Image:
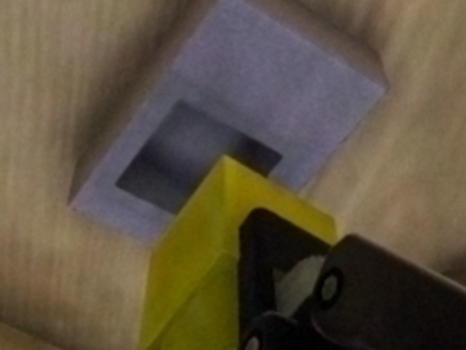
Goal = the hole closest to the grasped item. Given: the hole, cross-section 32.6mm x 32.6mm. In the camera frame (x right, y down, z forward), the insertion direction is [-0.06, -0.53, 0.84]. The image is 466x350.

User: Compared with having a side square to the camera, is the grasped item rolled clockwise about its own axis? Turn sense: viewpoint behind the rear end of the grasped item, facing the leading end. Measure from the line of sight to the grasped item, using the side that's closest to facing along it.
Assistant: Yes
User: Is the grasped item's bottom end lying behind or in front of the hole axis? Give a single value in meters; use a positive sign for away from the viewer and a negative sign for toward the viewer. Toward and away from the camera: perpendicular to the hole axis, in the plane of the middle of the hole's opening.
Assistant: -0.0046
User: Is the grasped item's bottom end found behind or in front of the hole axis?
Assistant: In front
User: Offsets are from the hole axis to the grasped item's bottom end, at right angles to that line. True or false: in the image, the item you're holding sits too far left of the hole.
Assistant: False
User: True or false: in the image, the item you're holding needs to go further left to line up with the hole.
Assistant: True
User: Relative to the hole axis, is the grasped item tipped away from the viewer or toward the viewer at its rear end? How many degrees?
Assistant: 7° toward
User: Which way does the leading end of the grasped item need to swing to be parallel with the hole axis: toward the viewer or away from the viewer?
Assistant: Toward
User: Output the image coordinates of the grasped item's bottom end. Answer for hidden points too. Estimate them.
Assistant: (242, 236)
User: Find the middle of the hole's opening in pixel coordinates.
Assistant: (198, 170)
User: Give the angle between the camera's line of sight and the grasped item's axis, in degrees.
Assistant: 33
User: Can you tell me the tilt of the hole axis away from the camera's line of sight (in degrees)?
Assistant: 36
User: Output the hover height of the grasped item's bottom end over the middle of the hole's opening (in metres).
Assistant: 0.0327
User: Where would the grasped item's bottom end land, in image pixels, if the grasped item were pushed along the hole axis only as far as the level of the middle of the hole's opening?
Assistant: (239, 155)
